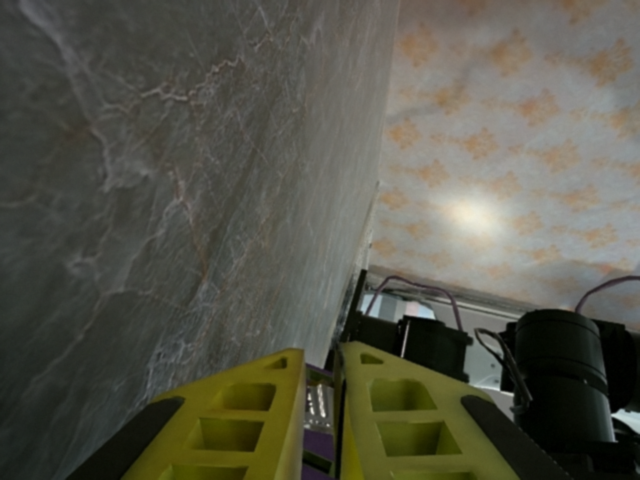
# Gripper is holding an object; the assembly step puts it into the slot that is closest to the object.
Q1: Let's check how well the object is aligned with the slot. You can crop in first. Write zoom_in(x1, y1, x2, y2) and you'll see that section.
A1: zoom_in(220, 300, 400, 480)
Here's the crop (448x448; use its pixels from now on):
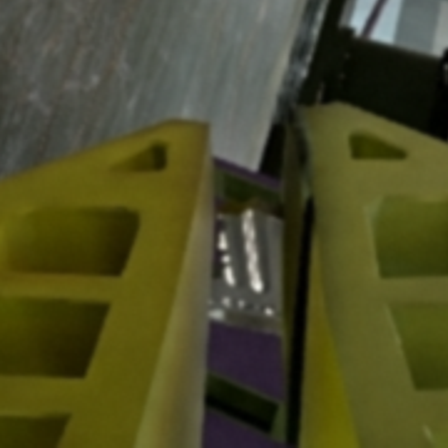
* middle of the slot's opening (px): [206, 388]
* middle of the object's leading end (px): [263, 325]
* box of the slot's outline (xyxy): [135, 345, 279, 434]
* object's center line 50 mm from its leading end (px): [254, 208]
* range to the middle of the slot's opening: 21.2 cm
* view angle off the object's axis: 12°
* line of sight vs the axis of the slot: 13°
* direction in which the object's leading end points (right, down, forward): [0.03, 0.64, 0.77]

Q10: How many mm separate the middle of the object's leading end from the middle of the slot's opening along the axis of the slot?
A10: Unclear when looking along the axis: probably 48 to 70 mm. A look from the side would settle it.
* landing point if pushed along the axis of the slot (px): [265, 425]

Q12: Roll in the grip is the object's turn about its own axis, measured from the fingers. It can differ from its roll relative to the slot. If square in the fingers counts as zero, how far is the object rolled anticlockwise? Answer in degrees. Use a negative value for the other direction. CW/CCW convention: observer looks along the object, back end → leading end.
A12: -10

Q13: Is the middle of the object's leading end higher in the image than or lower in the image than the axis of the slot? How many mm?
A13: lower, 6.4 mm

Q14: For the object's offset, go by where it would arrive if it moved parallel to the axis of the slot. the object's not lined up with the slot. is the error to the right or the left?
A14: to the right

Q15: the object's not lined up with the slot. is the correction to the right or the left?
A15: to the left

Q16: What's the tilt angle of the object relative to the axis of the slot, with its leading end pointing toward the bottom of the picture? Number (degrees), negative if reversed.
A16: -4

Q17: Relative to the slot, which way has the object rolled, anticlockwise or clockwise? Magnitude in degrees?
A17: anticlockwise, 12°

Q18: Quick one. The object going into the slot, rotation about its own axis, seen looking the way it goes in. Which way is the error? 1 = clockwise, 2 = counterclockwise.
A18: 2
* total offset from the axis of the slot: 13.3 mm
